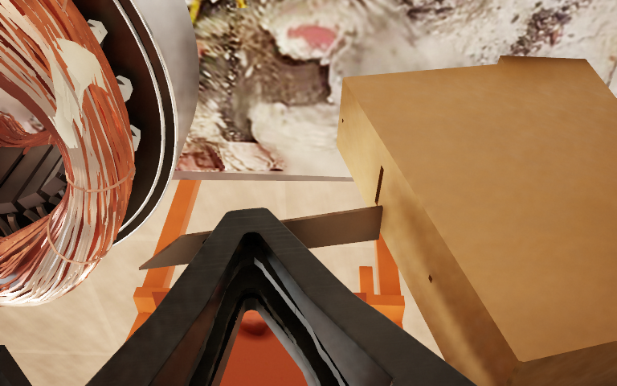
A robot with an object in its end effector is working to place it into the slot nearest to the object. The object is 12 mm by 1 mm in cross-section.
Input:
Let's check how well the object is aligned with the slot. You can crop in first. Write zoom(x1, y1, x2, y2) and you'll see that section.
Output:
zoom(240, 110, 430, 300)
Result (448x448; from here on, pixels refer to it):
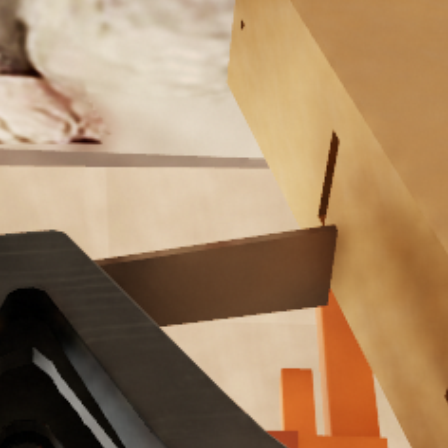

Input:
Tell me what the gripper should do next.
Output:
Turn the object 2.1° clockwise, as seen from its back end. Shift the object 9.9 mm toward the top of the picture and 2.7 mm to the near side. Then slide it straight in.
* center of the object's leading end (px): (331, 265)
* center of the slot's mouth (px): (328, 179)
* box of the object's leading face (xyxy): [324, 224, 338, 305]
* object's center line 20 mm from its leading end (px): (164, 290)
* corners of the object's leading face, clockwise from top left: (335, 224), (338, 229), (327, 305), (324, 300)
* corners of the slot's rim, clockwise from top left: (332, 128), (339, 140), (323, 228), (317, 216)
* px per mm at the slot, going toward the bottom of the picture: 8.7
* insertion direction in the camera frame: [0.97, -0.13, 0.22]
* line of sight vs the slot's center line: 69.5°
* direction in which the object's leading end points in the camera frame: [0.97, -0.13, 0.19]

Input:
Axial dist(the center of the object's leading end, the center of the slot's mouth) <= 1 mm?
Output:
yes
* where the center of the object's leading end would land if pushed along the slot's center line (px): (332, 265)
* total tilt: 1.7°
